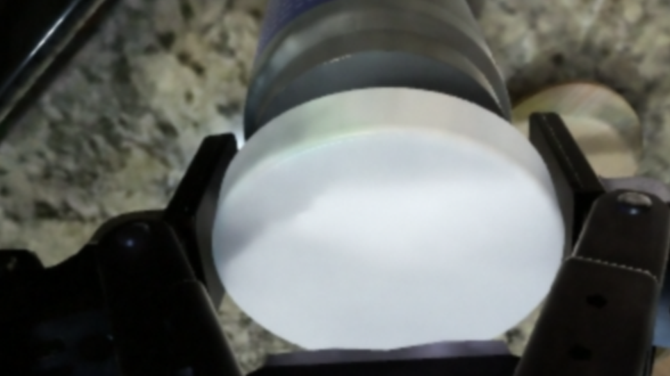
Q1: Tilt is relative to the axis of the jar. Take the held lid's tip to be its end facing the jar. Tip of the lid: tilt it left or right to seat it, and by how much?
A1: Left by 3°

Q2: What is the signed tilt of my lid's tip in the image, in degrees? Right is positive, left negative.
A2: 3°

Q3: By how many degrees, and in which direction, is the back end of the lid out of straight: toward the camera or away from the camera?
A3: 8°, away from the camera

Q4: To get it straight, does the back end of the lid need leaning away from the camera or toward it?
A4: Toward the camera

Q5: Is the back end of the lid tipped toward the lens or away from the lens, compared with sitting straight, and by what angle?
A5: Away from the lens, 8°
